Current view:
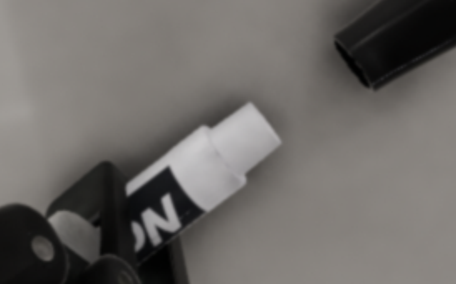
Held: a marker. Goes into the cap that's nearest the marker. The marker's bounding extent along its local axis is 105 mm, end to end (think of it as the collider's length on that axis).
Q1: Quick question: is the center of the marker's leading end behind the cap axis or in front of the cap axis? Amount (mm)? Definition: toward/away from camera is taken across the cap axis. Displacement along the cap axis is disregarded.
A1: Unclear from this view: somewhere between 5.0 mm in front and 7.0 mm behind. I'd look again from closer, or from another side.
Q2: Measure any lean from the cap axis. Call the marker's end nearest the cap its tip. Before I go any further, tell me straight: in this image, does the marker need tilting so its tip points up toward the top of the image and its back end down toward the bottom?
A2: No
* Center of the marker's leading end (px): [265, 122]
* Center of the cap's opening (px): [351, 64]
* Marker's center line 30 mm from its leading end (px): [166, 197]
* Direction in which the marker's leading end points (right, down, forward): [0.78, -0.62, -0.11]
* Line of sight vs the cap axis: 82 degrees
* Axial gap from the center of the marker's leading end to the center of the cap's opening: 23.7 mm
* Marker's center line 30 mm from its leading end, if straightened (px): [161, 191]
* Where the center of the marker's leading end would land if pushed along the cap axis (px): [350, 66]
